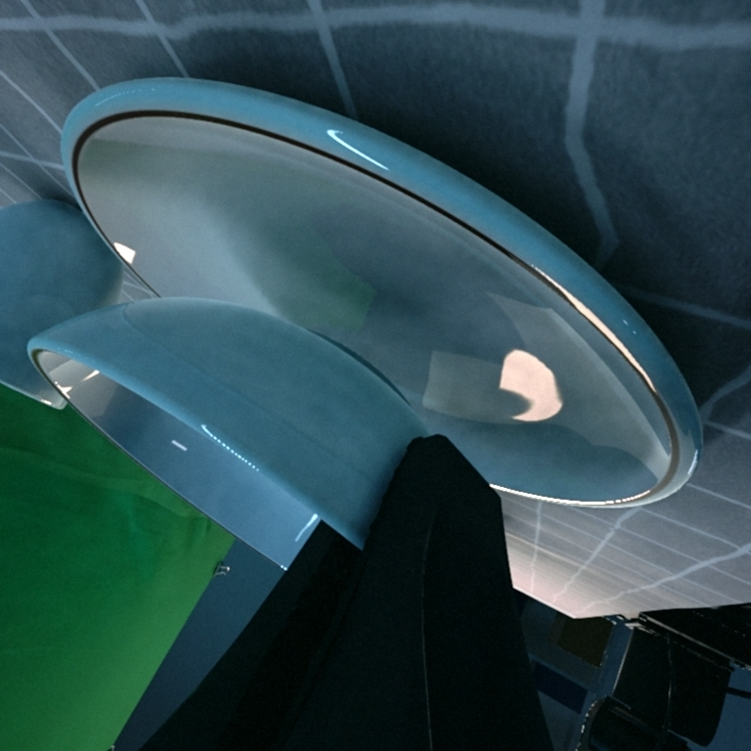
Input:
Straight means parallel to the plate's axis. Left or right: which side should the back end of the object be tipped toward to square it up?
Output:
Right

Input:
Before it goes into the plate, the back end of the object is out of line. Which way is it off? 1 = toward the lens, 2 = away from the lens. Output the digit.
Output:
1
